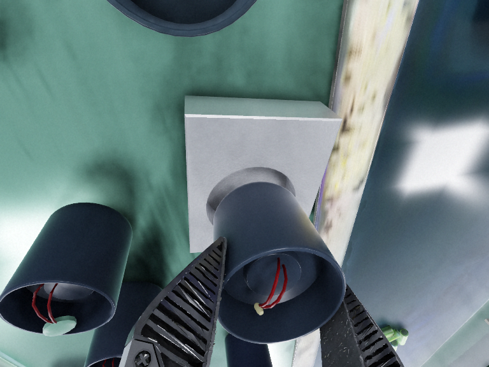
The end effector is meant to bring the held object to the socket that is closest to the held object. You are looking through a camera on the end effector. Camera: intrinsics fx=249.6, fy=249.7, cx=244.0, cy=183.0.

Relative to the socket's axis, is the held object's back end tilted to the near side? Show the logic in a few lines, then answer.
If it were straight, the held object would be seen about 47° from end-on
It's seen about 35° from end-on
Its back end leans 47 - 35 = 12° to the near side, so its leading end points to the far side
=> Yes

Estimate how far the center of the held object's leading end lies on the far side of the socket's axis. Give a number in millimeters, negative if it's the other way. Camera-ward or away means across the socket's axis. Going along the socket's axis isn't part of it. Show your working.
Leading end at (257, 220), socket at (251, 205)
Gap along the axis ≈ 9.5 mm
Pushed straight in, it lands at (254, 211)
Its miss has a component of 6.4 px to the far side
Scale that way ≈ 0.99 px/mm
Offset = 6.4 / 0.99 = 6.5 mm
=> 6.5
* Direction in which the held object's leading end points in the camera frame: [-0.12, -0.42, 0.90]
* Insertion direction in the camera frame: [-0.18, -0.59, 0.79]
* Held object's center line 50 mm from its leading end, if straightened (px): (277, 283)
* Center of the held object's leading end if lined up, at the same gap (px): (254, 214)
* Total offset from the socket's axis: 6.5 mm
